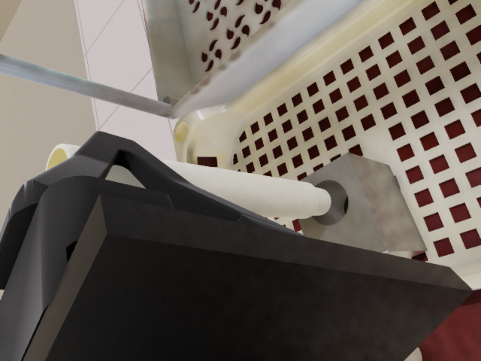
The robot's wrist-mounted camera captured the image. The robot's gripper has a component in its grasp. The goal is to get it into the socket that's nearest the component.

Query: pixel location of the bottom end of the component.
(319, 201)
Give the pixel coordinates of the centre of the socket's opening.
(327, 202)
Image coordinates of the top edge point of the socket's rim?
(330, 179)
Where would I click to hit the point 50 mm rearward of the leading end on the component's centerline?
(258, 195)
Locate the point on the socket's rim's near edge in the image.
(348, 205)
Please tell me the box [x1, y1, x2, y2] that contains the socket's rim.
[308, 179, 348, 225]
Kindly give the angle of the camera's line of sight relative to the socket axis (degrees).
32.1°
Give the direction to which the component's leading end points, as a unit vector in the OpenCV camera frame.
[0.70, 0.09, 0.71]
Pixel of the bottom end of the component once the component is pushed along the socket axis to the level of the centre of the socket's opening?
(323, 202)
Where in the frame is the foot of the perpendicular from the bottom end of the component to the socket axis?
(323, 202)
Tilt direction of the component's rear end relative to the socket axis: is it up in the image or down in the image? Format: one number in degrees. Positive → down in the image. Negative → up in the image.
+0.9
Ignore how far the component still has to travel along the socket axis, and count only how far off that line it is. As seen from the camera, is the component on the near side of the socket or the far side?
far
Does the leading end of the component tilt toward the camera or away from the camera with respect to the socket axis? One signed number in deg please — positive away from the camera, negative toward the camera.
-0.8
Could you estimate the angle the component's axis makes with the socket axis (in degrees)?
1.2°
